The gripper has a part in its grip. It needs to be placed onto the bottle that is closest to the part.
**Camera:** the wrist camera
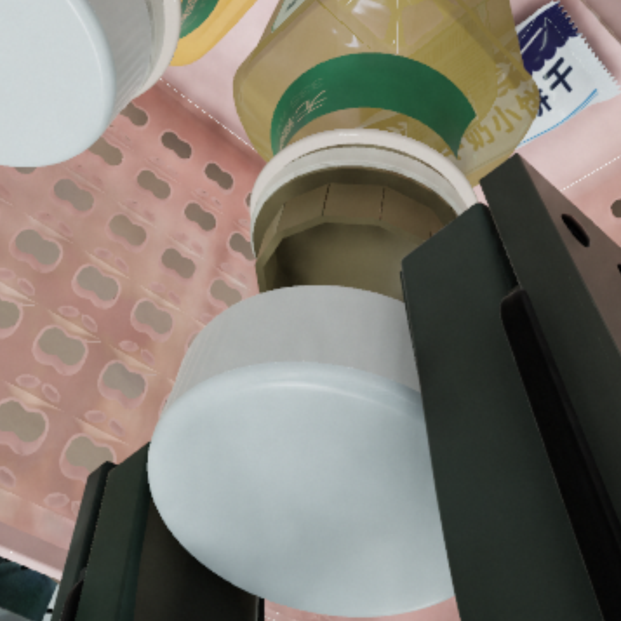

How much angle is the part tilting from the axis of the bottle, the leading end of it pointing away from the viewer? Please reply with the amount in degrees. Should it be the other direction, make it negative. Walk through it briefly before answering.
If it were straight, the part would be seen about 60° from end-on
It's seen about 48° from end-on
Its back end leans 60 - 48 = 12° toward the viewer, so its leading end points away from the viewer
So: 12
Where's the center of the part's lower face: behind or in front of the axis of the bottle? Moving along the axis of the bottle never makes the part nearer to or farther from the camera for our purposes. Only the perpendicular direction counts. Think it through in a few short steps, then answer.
Leading end at [336, 416], bottle at [353, 291]
Gap along the axis ≈ 27.9 mm
Pushed straight on, it lands at [358, 251]
Its miss has a component of 40.6 px toward the viewer
Scale that way ≈ 4.28 px/mm
Offset = 40.6 / 4.28 = 9.5 mm
So: In front
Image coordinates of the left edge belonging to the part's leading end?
[180, 387]
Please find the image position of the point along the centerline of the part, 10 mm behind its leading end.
[323, 488]
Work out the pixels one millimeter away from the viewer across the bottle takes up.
4.0
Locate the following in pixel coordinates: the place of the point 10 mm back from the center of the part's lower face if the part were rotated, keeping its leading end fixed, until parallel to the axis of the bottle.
[324, 500]
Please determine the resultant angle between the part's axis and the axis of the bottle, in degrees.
12
